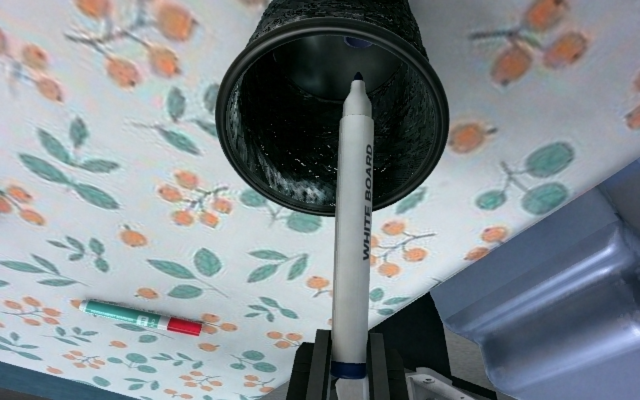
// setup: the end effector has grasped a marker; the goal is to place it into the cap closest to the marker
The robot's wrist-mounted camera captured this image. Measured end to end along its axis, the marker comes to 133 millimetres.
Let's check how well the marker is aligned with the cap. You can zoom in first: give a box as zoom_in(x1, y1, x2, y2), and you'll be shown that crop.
zoom_in(290, 0, 450, 160)
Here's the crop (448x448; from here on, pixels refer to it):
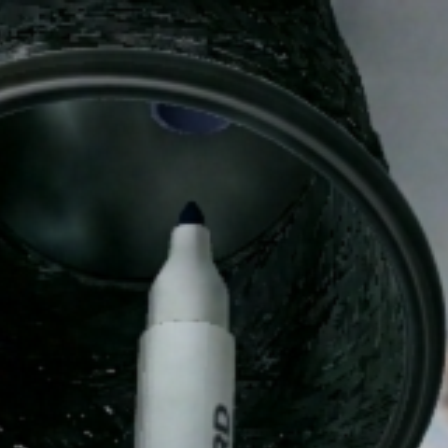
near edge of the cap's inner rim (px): (196, 82)
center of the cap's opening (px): (195, 108)
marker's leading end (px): (191, 203)
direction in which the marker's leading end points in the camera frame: [0.06, -0.96, 0.28]
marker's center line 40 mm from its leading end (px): (184, 422)
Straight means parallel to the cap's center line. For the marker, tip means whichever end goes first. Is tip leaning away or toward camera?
away
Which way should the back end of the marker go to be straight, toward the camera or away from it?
Away from the camera, by 3°.
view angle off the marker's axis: 55°
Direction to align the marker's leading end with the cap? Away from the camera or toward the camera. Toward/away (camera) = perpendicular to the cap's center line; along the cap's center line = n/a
away
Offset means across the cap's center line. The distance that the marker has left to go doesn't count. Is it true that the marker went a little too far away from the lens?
No
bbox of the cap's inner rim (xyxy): [157, 83, 234, 131]
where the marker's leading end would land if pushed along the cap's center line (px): (195, 97)
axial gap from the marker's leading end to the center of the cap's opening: 0.020 m
